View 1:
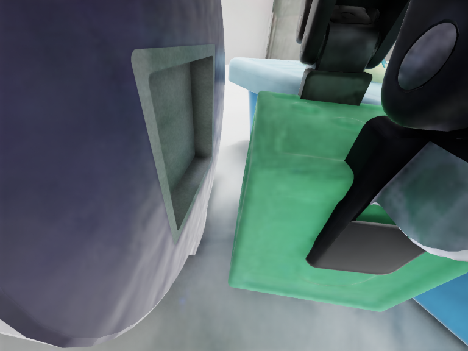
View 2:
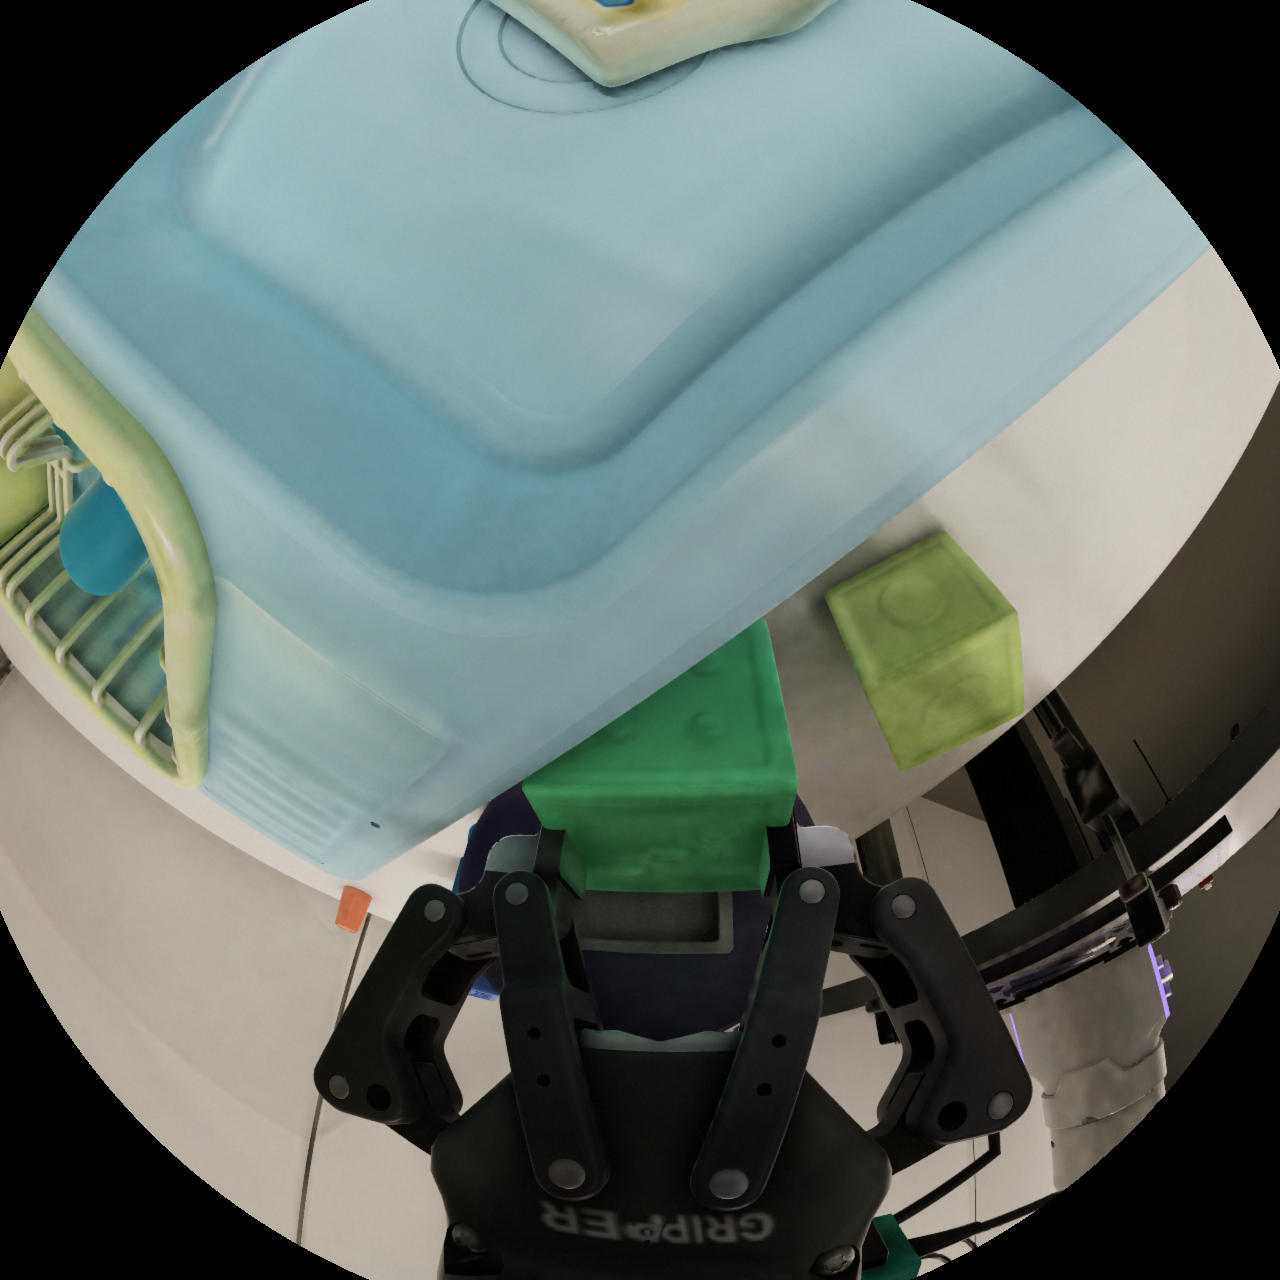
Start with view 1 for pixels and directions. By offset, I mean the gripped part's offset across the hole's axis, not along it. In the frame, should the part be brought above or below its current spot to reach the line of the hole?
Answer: Above

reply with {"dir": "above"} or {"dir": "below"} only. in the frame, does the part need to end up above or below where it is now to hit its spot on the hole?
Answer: {"dir": "above"}

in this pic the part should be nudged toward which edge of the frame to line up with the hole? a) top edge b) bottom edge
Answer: a

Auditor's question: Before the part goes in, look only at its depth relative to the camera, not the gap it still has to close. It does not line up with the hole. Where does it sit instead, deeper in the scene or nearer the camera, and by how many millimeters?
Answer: Nearer the camera, 8.6 mm
